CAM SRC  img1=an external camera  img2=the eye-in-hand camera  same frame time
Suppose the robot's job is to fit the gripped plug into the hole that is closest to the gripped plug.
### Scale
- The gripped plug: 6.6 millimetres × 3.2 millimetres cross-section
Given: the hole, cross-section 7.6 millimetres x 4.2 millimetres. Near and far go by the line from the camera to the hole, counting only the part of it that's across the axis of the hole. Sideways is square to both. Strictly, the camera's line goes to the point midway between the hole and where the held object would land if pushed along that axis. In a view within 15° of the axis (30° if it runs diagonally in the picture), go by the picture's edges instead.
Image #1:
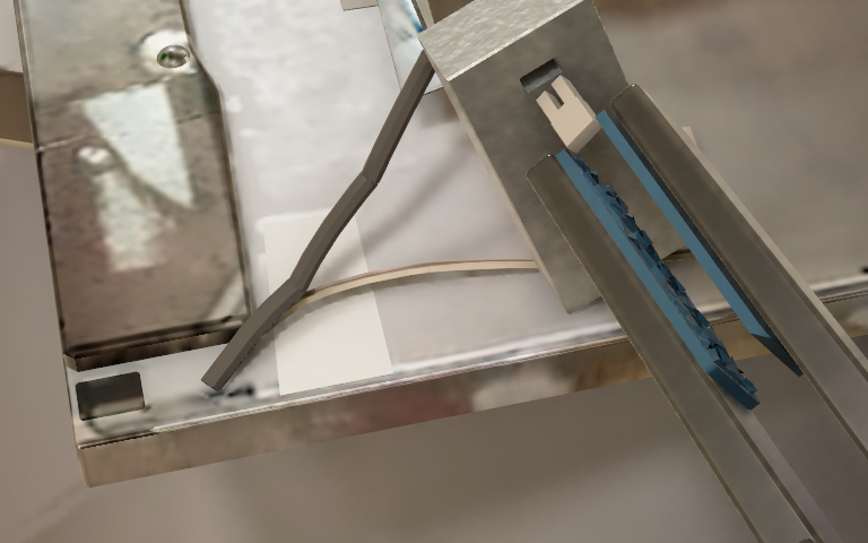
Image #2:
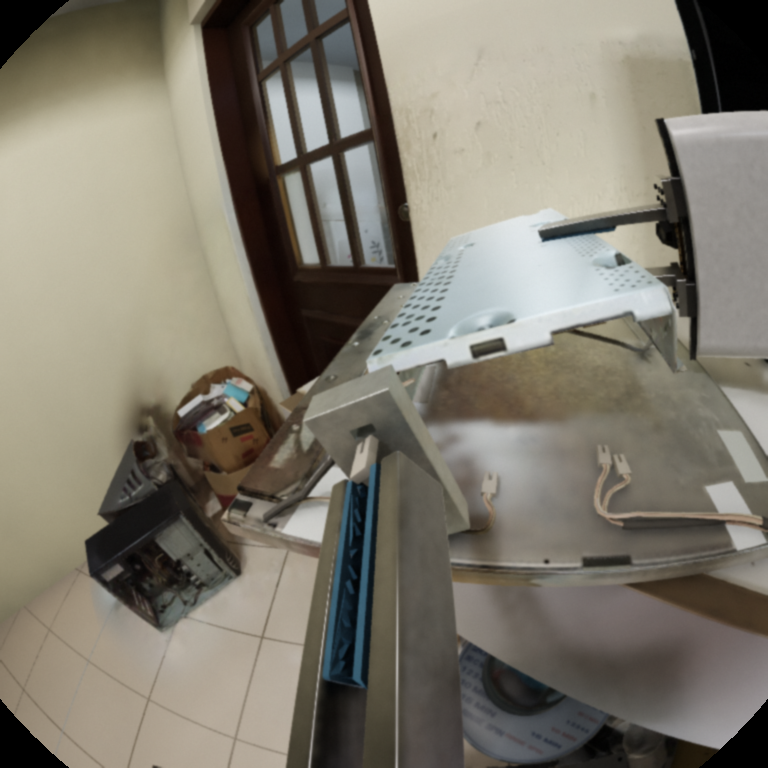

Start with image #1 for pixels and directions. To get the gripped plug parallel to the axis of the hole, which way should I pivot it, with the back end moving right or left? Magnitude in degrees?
0 deg

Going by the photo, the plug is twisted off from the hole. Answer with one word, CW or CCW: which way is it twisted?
CCW

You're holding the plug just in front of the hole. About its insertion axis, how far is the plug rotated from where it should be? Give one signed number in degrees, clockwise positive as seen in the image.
-22°

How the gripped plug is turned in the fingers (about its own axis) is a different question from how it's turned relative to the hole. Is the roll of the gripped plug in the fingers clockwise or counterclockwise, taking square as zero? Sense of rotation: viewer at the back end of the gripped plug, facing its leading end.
counterclockwise
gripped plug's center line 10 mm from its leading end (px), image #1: x=577, y=125
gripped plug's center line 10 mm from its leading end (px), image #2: x=363, y=467

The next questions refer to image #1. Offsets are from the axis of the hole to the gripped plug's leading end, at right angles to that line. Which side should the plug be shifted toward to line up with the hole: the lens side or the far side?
the lens side
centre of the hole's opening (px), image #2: x=363, y=432
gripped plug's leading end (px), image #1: x=552, y=90

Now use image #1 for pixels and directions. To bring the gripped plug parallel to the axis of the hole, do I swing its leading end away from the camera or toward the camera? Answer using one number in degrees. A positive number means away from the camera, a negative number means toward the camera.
-1
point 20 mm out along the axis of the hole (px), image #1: x=593, y=146
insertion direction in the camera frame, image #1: [-0.40, -0.64, 0.65]
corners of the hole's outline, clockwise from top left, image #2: x=348, y=431, x=371, y=423, x=378, y=433, x=355, y=440
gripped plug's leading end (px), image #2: x=368, y=442
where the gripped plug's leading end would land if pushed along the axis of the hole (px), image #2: x=368, y=438
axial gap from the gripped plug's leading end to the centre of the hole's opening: 2.1 mm
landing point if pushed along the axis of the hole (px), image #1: x=547, y=83
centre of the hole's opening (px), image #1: x=541, y=74
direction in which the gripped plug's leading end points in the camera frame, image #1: [-0.38, -0.64, 0.67]
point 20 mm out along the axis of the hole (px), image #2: x=354, y=484
